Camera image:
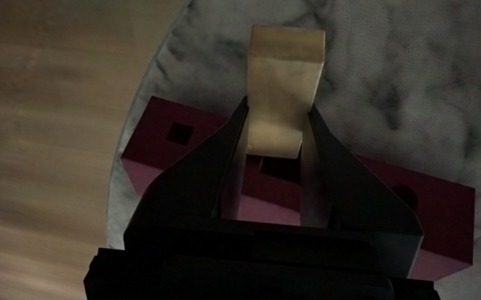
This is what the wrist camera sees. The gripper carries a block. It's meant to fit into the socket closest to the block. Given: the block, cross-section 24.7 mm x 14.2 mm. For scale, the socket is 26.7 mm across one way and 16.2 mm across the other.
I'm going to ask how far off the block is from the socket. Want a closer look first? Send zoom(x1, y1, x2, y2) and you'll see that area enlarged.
zoom(160, 0, 410, 250)
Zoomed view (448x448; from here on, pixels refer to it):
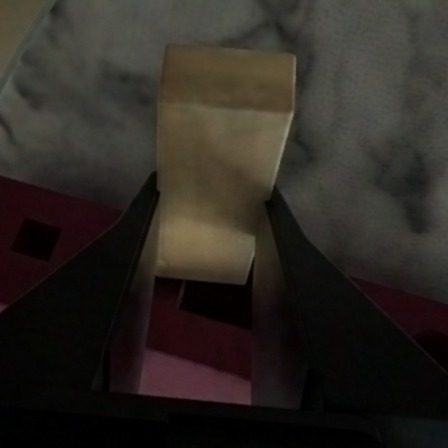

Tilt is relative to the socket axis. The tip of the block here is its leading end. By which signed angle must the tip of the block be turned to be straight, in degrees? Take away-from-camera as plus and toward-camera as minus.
-3°

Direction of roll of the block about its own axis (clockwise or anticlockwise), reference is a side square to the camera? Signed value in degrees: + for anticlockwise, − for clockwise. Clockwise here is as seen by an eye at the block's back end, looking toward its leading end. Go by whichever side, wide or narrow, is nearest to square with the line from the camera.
3

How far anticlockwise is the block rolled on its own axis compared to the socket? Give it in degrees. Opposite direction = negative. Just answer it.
11

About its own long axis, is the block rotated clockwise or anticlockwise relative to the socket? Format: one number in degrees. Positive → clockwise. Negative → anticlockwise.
-11

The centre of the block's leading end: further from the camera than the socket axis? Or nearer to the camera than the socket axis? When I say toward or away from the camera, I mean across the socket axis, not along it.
further

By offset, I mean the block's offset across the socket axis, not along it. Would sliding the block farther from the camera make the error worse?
Yes

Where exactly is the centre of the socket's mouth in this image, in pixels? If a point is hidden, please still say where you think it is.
(229, 296)

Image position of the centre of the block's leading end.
(202, 258)

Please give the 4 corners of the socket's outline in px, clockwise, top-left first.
(190, 258), (282, 285), (269, 336), (174, 307)

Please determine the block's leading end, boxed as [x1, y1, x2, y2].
[155, 231, 248, 286]

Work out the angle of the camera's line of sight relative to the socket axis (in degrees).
28

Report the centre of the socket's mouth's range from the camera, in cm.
20.6 cm

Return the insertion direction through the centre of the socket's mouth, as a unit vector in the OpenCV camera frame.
[-0.05, 0.47, 0.88]

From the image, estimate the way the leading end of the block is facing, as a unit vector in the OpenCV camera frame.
[0.01, 0.43, 0.90]

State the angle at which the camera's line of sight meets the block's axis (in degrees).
27

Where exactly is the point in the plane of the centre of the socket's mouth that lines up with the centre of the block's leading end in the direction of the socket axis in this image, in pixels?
(200, 267)

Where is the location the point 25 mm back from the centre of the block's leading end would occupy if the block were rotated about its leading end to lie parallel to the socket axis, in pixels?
(214, 209)

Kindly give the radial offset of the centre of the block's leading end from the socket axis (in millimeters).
11.7

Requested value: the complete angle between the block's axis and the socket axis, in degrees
4
